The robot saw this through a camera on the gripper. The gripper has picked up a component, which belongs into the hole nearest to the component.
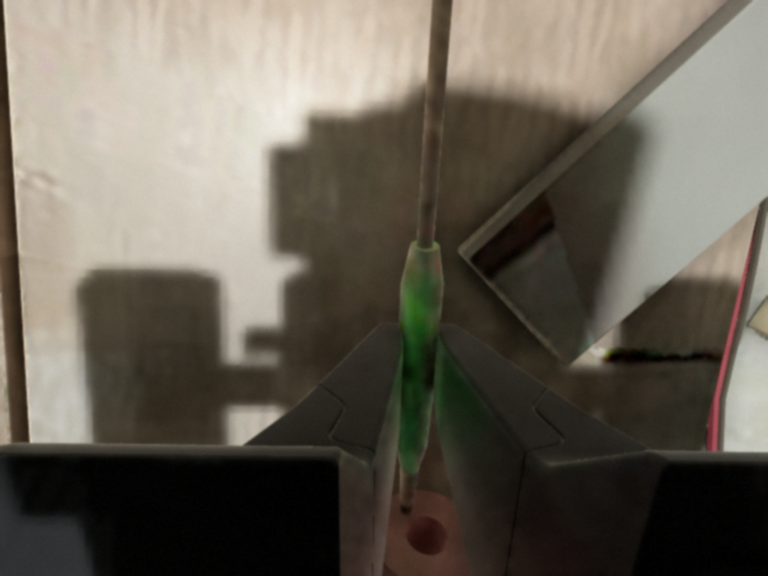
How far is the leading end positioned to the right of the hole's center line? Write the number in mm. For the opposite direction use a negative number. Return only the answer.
-6.2
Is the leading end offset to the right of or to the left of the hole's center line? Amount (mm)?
6.2 mm left
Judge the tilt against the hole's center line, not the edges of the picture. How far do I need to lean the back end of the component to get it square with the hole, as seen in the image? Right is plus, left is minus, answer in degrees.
7°
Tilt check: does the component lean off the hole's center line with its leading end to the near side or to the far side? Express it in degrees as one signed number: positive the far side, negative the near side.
+2
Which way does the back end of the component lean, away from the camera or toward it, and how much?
Toward the camera, 2 degrees.
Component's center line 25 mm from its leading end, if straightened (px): (425, 434)
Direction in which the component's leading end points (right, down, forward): [-0.03, 0.87, 0.49]
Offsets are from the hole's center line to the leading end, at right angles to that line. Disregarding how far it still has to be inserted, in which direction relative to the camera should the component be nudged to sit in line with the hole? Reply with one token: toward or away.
toward
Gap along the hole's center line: 1.2 mm
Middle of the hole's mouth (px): (426, 534)
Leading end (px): (406, 510)
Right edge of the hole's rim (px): (448, 542)
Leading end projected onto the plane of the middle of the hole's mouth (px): (405, 513)
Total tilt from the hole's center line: 7°
